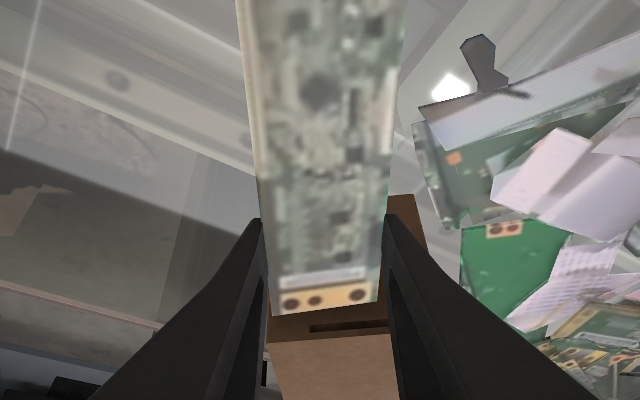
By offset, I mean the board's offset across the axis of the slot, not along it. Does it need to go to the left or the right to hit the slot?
right

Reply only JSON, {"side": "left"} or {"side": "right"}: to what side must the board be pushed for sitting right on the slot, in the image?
{"side": "right"}

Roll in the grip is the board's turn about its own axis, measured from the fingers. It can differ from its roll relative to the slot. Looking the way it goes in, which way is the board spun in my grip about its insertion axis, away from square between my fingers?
Counterclockwise

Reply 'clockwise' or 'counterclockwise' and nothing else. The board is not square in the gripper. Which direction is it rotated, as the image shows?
counterclockwise

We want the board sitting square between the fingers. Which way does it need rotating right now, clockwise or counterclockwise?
It needs rotating clockwise, by 8°.

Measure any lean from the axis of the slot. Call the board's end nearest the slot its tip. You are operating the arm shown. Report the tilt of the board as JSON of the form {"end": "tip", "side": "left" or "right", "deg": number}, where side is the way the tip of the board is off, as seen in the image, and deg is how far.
{"end": "tip", "side": "left", "deg": 5}

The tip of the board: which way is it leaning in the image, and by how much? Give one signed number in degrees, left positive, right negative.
5°

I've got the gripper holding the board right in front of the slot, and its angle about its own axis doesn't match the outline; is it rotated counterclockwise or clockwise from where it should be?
It's rotated 8° counterclockwise from where it should be.

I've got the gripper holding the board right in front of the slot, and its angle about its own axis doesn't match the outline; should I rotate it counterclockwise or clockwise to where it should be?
Rotate it 8° clockwise.

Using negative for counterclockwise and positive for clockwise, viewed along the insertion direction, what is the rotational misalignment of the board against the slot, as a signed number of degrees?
-8°

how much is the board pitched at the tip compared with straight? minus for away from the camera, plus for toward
+4°

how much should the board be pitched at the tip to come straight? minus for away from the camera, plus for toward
-4°
